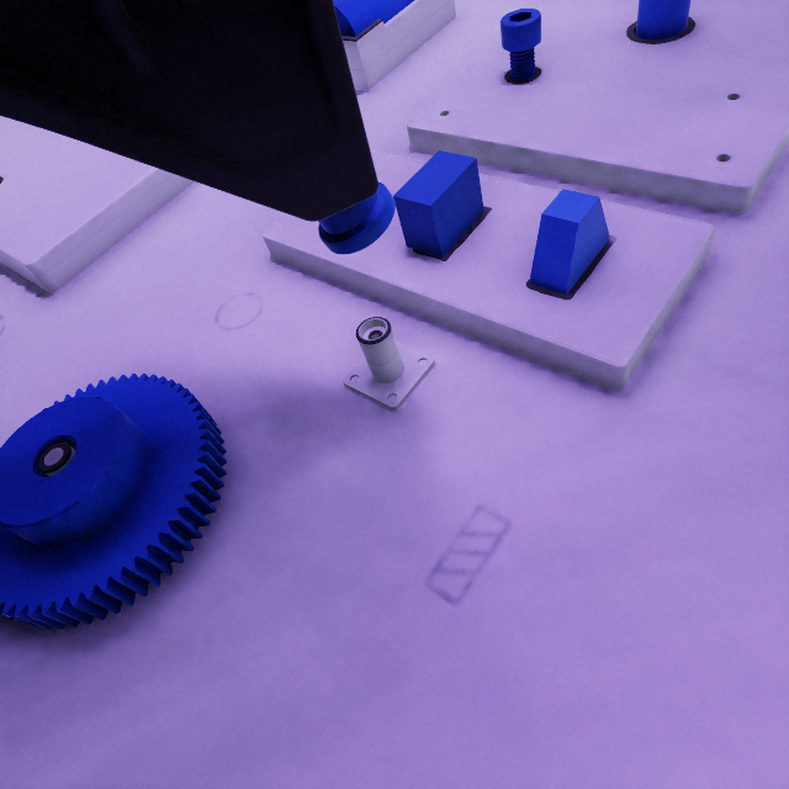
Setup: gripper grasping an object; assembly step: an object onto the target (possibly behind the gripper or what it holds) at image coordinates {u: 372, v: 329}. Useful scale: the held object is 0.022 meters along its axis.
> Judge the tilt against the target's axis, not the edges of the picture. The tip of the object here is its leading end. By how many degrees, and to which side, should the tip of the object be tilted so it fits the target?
17° to the left

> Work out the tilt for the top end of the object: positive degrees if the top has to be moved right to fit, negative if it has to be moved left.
+17°

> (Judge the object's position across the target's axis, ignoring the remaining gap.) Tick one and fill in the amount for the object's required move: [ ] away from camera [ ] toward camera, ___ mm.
Away from camera, 5.8 mm

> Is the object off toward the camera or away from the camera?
toward the camera

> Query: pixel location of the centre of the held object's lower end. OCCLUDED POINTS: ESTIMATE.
(361,224)

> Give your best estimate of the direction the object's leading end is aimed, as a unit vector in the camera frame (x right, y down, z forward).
[0.49, 0.48, 0.73]

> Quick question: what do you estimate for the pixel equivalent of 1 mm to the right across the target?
4.4

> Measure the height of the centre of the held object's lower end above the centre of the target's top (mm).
31.2

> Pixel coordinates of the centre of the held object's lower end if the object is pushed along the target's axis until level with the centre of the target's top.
(399,339)
